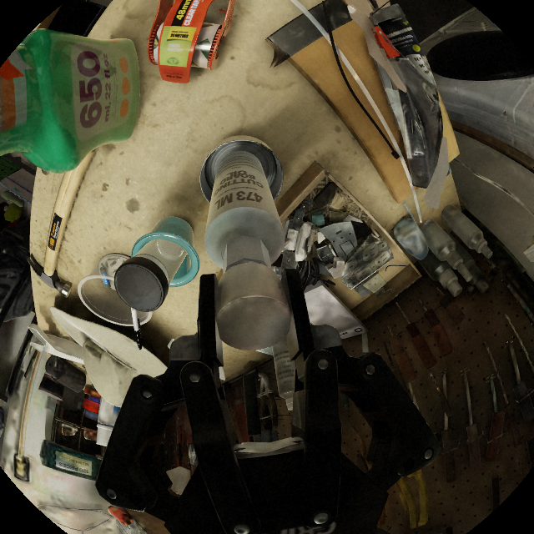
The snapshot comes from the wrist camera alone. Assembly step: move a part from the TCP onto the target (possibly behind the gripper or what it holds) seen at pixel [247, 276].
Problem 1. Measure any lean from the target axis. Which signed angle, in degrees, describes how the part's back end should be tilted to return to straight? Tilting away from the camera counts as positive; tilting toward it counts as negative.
+12°

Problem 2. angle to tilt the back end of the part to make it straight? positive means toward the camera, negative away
-12°

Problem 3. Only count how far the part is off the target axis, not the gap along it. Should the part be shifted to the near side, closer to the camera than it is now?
No

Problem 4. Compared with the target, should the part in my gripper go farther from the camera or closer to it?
It should go farther from the camera.
